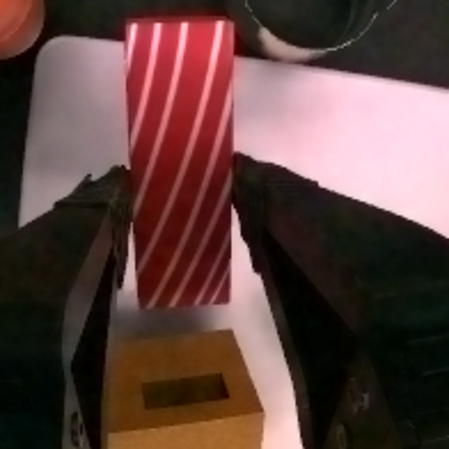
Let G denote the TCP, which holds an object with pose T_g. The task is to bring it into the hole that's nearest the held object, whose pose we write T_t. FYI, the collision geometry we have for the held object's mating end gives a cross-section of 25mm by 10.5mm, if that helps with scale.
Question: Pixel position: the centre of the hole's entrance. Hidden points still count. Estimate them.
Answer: [184, 391]
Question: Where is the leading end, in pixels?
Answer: [182, 297]
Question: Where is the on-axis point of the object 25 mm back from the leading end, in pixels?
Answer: [181, 217]
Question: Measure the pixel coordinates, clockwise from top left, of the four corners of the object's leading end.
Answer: [136, 290], [223, 283], [230, 304], [139, 311]
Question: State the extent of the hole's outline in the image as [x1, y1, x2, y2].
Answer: [140, 372, 230, 410]
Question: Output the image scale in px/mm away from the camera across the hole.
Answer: 2.2
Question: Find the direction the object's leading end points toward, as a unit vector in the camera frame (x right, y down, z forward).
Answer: [0.00, 0.94, 0.35]
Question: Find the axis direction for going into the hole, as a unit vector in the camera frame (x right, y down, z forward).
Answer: [0.00, 0.92, 0.39]
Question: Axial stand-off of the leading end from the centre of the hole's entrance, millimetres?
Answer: 37.3 mm
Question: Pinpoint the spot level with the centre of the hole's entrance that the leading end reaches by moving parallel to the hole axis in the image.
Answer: [185, 390]
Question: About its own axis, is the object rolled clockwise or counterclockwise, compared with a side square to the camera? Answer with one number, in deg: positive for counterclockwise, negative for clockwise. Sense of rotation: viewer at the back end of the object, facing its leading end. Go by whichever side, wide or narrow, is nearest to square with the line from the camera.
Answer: 6
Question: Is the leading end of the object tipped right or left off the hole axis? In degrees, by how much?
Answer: 0°
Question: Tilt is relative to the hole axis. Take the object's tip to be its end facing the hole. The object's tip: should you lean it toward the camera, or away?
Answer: away
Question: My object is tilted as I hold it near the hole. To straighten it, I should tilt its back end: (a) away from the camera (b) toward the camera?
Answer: b
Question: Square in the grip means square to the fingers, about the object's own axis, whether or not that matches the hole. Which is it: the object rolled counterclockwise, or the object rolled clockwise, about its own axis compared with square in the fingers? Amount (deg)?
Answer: 3° counterclockwise
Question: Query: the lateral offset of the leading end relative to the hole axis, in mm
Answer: 0.4
